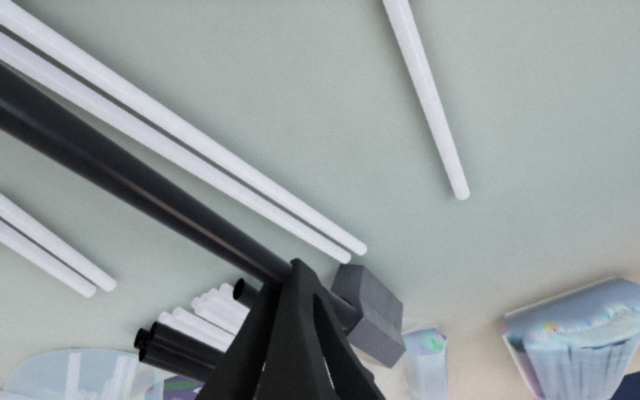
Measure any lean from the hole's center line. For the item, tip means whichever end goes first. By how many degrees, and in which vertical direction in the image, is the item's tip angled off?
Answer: 2° up
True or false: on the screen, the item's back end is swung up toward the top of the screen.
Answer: False
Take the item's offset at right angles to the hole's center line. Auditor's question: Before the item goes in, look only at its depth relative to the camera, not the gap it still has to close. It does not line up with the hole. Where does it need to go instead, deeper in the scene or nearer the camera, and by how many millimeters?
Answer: Deeper in the scene, 6.1 mm
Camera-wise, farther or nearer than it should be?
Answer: Nearer
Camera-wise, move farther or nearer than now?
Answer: Farther
